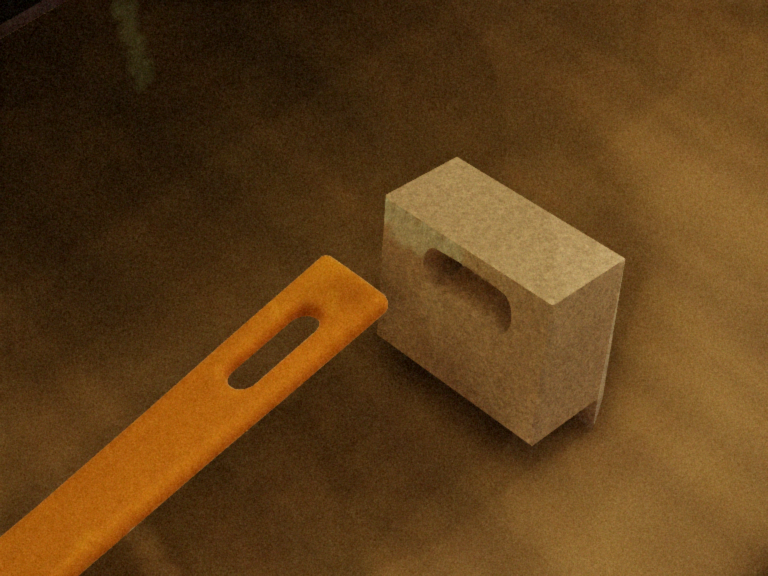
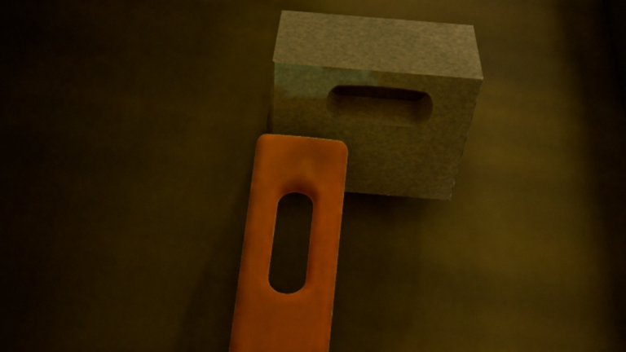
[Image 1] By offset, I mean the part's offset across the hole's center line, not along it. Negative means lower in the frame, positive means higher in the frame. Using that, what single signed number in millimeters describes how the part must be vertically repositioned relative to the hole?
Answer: -15.2 mm
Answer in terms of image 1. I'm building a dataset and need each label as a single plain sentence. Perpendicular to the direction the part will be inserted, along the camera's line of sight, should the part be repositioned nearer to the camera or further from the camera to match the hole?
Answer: It should be repositioned nearer to the camera.
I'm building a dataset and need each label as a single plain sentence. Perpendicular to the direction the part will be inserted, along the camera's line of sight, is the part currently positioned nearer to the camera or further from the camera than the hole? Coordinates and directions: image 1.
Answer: It is positioned further from the camera.
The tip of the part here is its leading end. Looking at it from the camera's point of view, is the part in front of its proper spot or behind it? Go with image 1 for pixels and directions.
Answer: behind
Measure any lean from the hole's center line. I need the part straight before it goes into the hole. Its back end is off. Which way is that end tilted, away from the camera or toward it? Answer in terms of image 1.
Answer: Away from the camera.
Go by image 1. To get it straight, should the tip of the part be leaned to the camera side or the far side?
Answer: Lean it 13.5° to the far side.
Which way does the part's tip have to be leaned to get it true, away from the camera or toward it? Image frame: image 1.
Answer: Away
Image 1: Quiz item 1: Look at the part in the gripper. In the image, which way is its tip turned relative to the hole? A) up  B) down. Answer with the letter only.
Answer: A
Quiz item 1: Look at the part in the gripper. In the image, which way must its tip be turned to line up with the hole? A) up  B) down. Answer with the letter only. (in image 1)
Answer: B
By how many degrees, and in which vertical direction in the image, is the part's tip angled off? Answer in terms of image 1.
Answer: 9.7° up
